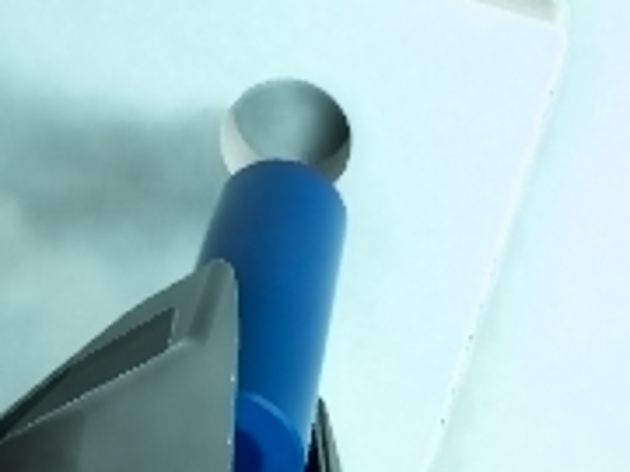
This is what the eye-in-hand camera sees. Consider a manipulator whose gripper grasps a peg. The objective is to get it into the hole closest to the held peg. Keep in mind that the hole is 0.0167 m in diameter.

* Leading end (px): [281, 217]
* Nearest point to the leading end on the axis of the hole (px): [272, 191]

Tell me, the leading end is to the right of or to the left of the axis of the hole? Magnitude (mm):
2 mm right

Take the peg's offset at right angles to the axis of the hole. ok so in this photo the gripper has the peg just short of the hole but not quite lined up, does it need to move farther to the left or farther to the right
farther to the left
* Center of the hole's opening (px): [286, 141]
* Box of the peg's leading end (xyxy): [215, 157, 348, 275]
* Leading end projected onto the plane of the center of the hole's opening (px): [293, 165]
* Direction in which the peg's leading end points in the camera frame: [0.11, -0.45, 0.89]
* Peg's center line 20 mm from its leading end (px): [259, 301]

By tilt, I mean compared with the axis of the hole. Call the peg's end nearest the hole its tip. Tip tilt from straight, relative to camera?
7° toward the camera.

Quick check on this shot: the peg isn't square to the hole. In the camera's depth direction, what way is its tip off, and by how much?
Toward the camera, 7°
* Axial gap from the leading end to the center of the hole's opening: 19 mm

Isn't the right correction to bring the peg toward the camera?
Yes

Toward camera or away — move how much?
3 mm toward the camera.
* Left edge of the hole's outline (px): [222, 125]
